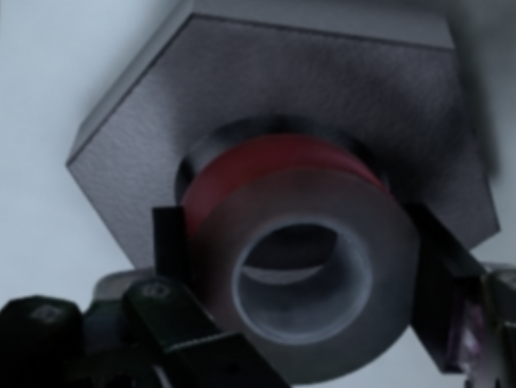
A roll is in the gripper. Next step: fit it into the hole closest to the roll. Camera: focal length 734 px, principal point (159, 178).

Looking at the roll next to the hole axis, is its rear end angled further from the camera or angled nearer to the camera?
Nearer
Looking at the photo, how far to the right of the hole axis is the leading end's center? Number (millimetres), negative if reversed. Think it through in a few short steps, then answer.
Leading end at (282, 234), hole at (279, 199)
Gap along the axis ≈ 13.4 mm
Pushed straight in, it lands at (283, 197)
Its miss has a component of 3.4 px to the right
Scale that way ≈ 3.97 px/mm
Offset = 3.4 / 3.97 = 0.9 mm
Final answer: 0.9
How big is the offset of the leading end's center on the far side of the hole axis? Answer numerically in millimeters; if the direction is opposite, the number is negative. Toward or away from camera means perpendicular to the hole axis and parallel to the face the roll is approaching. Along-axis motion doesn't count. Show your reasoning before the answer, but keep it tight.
Leading end at (282, 234), hole at (279, 199)
Gap along the axis ≈ 13.4 mm
Pushed straight in, it lands at (283, 197)
Its miss has a component of 1.9 px nearer to the camera
Scale that way ≈ 2.93 px/mm
Offset = 1.9 / 2.93 = 0.6 mm
Final answer: -0.6
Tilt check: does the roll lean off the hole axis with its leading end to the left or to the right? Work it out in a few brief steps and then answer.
Leading end at (282, 234)
20 mm back along its center line: (298, 272)
If it were straight, that would be at (281, 297)
The difference has a component of 16.6 px to the right
At about 4.66 px/mm, that's 16.6 / 4.66 = 3.6 mm
Its rear end leans asin(3.6 / 20) = 10° that way, so its leading end points to the left
Final answer: Left
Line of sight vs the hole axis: 42 deg
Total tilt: 23 deg
